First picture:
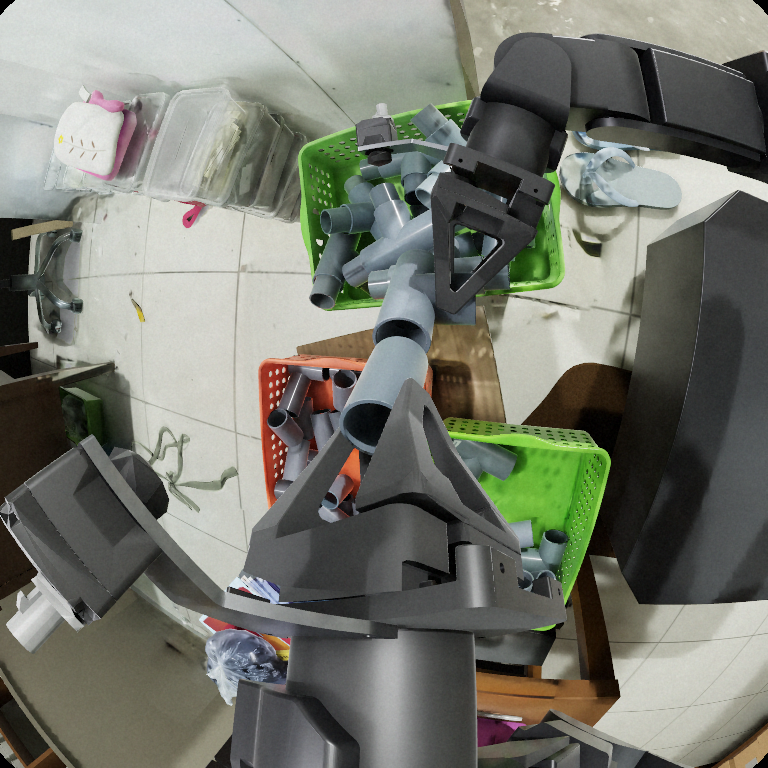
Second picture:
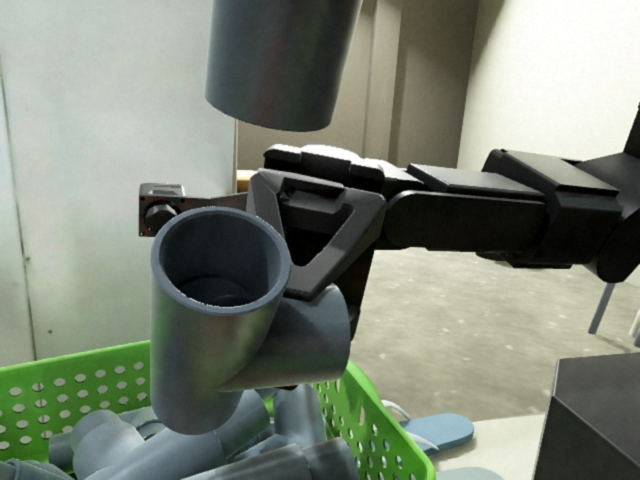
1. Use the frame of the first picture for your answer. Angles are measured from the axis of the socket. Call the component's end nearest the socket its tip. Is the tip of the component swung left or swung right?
It's swung right.
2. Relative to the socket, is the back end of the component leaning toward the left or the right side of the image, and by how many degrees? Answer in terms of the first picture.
Toward the left side, 4 degrees
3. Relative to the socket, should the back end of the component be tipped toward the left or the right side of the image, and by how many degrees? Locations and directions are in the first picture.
Toward the right side, 4 degrees
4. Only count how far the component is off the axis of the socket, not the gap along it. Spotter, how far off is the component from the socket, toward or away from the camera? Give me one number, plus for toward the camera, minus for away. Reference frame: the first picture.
+17.7 mm
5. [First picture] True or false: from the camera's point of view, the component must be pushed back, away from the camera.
True
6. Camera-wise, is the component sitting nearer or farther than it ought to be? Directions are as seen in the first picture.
nearer
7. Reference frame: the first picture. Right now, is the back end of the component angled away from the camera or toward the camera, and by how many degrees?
Toward the camera, 14 degrees
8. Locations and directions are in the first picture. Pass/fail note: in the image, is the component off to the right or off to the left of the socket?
Off to the right
